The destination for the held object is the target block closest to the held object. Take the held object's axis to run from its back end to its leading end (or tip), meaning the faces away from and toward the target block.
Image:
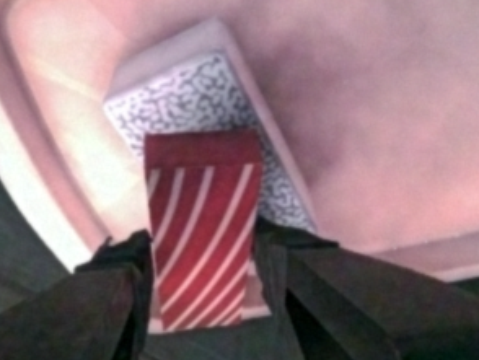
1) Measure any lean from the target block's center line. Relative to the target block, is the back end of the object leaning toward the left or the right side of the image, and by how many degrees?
Toward the right side, 5 degrees
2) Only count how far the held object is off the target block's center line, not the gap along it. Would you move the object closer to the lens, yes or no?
Yes
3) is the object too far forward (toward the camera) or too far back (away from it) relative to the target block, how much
too far back, 5 mm
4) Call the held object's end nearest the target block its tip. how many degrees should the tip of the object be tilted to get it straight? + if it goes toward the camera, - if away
-13°
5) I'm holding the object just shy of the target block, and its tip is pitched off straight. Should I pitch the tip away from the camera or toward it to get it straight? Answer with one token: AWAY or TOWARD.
AWAY
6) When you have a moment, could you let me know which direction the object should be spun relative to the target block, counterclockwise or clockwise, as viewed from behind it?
Counterclockwise
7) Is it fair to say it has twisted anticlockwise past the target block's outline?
No
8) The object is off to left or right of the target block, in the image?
Left
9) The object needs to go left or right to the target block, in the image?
Right
